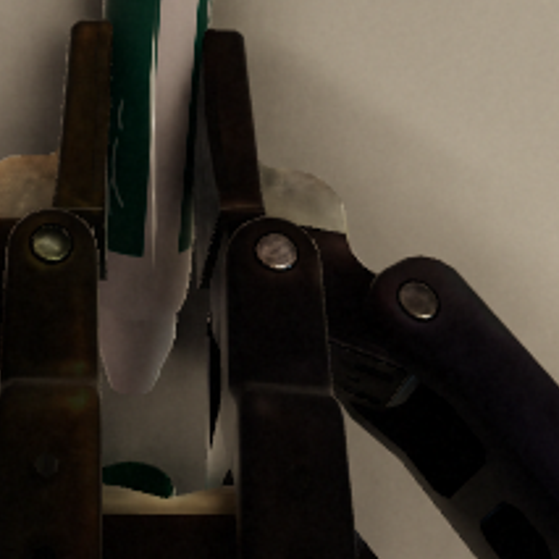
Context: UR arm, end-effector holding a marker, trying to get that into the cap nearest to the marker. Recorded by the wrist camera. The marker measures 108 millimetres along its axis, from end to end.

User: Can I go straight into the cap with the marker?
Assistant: Not yet. Tilt the marker's back end 3 deg left, pivoting on its leading end. Move the marker 2 mm closer to the camera. Then guide it straight in.
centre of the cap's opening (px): [130, 486]
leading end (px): [131, 383]
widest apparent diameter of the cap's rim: 79 px
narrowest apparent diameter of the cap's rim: 50 px
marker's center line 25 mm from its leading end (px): [140, 255]
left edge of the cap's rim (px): [90, 486]
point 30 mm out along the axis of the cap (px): [131, 338]
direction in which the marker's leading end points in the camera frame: [-0.06, 0.97, 0.24]
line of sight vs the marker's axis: 59 deg
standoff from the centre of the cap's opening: 20 mm
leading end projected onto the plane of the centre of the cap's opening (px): [131, 481]
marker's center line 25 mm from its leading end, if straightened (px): [131, 254]
